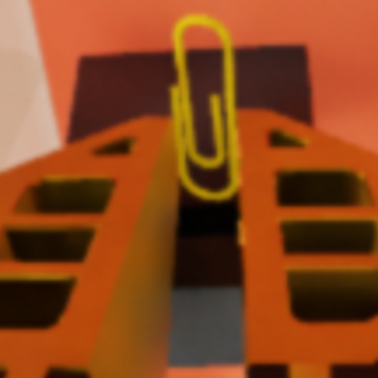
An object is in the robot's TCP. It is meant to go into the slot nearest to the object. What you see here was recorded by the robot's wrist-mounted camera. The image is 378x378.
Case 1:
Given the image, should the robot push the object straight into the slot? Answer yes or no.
No. Roll the object 15 degrees anticlockwise, as seen from its tail end. Then guide it straight in.
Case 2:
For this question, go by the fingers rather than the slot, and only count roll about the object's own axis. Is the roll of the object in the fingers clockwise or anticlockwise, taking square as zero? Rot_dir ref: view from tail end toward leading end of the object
Clockwise
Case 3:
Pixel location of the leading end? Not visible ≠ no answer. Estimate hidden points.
(210,198)
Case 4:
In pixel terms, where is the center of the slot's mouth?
(212,220)
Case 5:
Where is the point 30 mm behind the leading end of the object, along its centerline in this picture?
(196,44)
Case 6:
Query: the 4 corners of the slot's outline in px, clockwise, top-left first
(165,206), (258,202), (259,234), (164,237)
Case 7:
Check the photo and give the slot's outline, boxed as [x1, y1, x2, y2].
[164, 202, 259, 237]
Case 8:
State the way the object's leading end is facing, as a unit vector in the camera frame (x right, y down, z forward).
[0.11, 0.66, 0.75]
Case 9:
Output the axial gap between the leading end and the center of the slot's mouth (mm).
4.0 mm
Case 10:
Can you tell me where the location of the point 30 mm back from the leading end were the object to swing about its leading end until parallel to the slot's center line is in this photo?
(194,42)
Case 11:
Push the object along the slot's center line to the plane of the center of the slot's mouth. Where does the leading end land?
(212,216)
